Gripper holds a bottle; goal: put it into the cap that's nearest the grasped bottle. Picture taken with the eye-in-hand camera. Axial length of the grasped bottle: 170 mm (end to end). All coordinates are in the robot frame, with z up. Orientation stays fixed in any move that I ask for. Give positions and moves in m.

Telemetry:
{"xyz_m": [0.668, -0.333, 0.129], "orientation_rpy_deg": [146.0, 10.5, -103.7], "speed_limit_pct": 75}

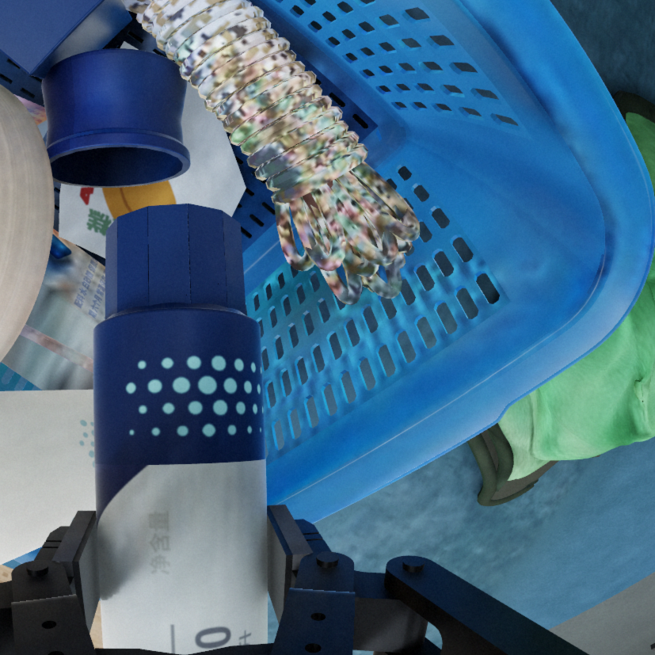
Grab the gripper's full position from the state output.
[0.668, -0.333, 0.129]
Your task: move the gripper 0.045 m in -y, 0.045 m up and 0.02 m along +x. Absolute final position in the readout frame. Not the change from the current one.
[0.688, -0.378, 0.174]
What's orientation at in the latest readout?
[146.0, 10.5, -103.7]
